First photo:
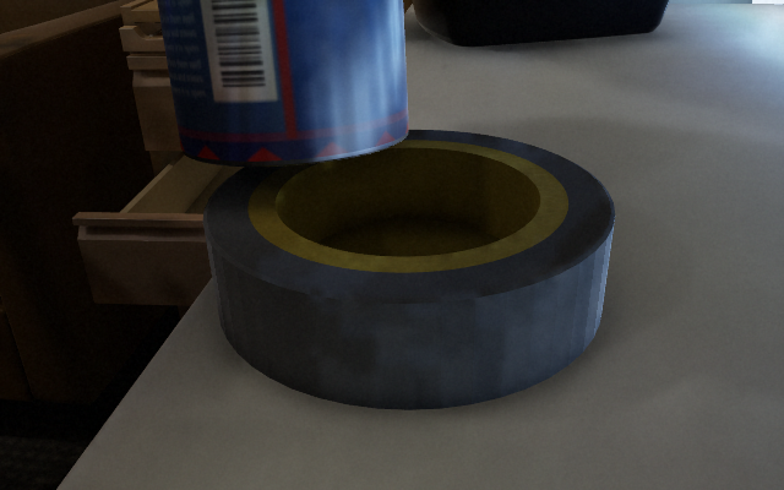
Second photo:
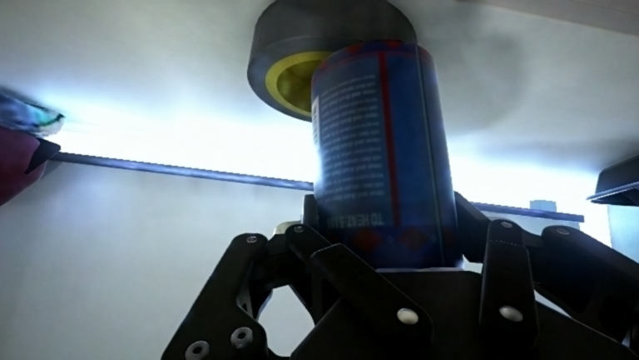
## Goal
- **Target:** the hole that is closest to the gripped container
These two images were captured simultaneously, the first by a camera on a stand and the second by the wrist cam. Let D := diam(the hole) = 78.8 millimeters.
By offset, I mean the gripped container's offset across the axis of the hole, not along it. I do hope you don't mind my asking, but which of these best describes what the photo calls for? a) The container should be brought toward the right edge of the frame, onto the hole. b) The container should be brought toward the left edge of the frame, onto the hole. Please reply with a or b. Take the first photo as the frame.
a

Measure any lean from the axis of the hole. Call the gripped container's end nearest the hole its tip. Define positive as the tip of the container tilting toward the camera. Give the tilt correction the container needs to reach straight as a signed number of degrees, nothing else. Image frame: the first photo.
-8

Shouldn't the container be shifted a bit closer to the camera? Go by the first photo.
Yes

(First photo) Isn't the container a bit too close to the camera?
No
